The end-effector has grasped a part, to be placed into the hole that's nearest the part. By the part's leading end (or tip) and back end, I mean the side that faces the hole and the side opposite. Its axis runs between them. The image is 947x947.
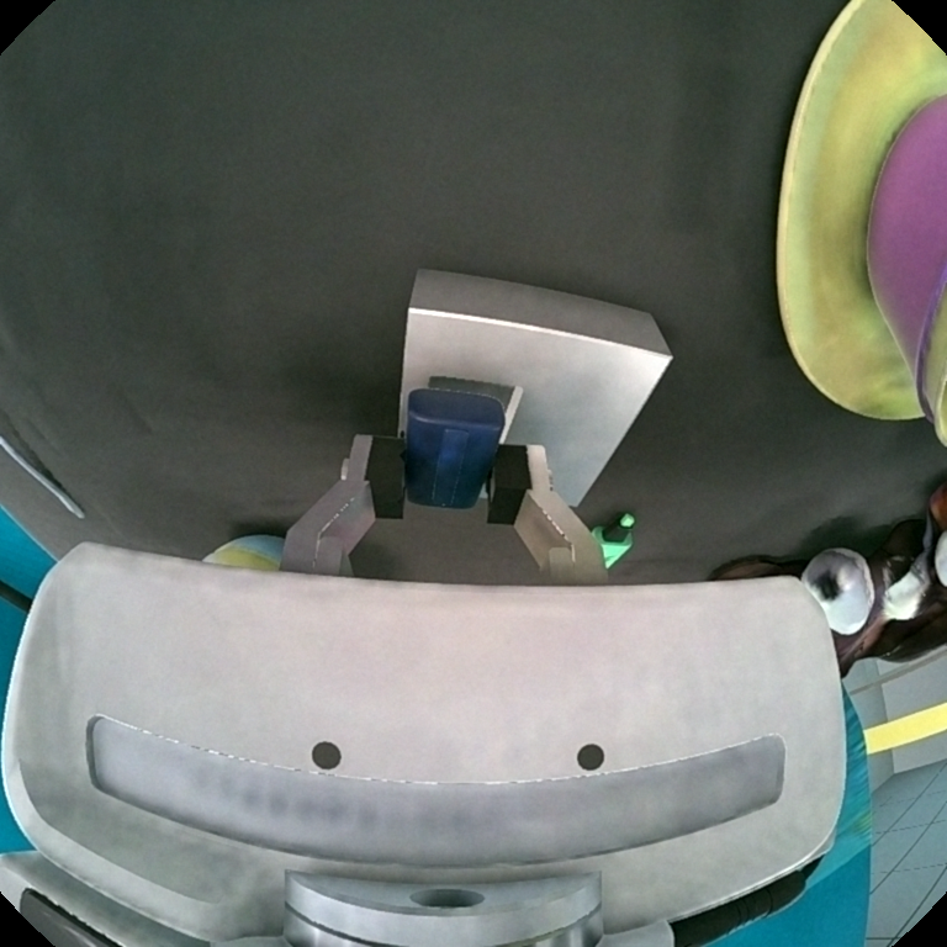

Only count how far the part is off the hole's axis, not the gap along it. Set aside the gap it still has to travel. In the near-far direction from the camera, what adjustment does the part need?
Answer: Move it farther from the camera.
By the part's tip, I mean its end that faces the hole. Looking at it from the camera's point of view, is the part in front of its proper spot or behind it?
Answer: front
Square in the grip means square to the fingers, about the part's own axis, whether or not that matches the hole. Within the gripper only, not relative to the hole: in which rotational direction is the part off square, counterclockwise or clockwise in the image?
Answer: Clockwise
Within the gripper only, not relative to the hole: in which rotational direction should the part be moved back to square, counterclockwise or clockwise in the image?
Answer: Counterclockwise
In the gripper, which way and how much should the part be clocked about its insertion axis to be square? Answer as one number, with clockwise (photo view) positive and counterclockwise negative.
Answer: -3°
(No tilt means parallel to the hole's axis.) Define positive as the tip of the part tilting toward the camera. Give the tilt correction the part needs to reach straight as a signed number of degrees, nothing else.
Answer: 2
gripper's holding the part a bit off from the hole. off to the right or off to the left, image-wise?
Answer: to the left
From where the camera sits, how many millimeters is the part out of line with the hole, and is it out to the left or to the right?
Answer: 5.2 mm, to the left
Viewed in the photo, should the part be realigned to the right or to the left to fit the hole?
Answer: Right
